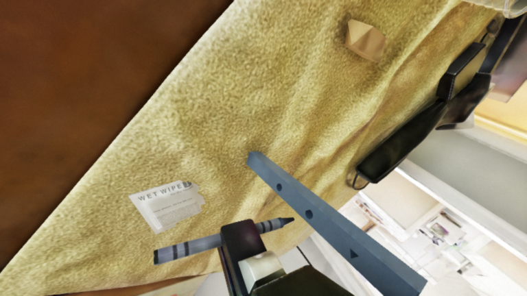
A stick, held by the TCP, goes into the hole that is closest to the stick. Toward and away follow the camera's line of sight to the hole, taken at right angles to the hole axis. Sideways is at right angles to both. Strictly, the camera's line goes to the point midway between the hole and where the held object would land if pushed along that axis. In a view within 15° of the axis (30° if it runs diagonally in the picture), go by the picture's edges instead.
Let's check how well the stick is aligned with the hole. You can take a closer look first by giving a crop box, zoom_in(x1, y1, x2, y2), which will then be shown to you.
zoom_in(260, 170, 360, 270)
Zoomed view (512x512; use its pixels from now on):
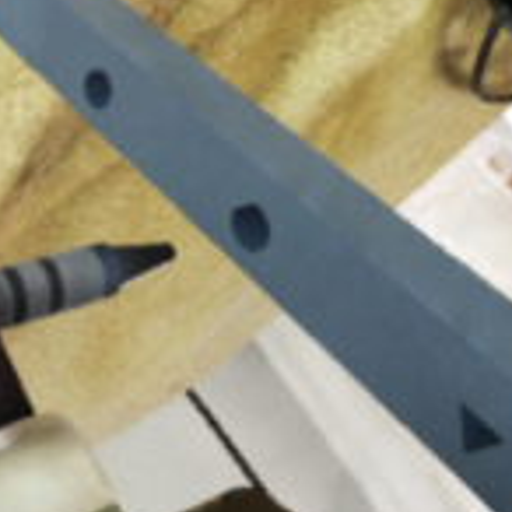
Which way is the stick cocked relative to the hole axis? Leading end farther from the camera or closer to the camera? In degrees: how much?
7.9° closer
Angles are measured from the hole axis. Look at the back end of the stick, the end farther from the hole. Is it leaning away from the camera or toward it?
Away
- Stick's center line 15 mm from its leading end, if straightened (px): (97, 272)
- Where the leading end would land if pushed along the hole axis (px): (250, 227)
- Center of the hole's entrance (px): (250, 227)
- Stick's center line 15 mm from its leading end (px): (89, 274)
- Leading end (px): (172, 250)
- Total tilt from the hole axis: 7.9°
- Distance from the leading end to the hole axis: 0.1 mm
